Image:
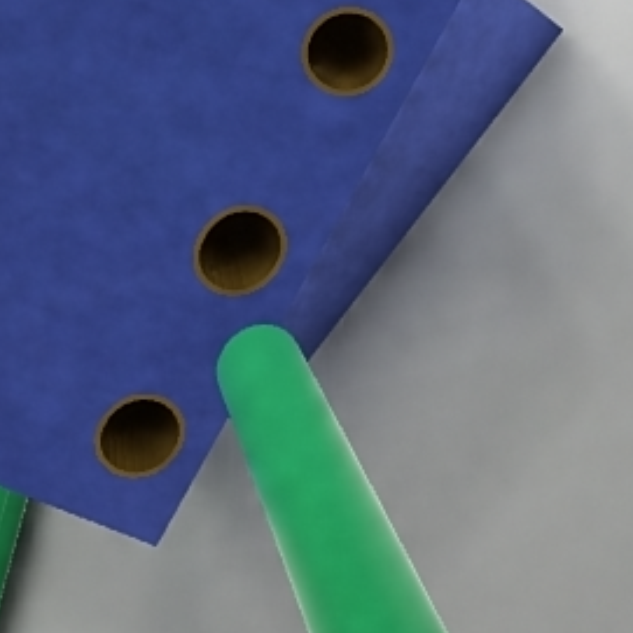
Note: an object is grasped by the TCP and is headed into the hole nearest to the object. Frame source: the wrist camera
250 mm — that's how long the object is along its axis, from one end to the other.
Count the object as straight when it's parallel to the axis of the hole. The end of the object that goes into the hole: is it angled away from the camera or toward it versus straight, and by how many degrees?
Away from the camera, 5°

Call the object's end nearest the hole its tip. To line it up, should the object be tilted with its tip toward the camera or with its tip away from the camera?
Tilt it 5° with its tip toward the camera.

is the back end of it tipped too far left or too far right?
right

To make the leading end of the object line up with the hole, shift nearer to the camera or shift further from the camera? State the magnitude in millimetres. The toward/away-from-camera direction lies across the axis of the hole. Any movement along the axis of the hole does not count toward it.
4 mm further

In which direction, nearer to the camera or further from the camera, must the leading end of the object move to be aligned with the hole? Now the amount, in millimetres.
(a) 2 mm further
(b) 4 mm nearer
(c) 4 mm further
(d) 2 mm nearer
c
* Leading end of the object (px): (258, 366)
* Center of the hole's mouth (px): (239, 251)
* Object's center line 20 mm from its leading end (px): (295, 457)
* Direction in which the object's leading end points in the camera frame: [-0.11, -0.21, 0.97]
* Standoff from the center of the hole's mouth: 35 mm
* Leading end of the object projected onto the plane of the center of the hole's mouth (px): (226, 223)
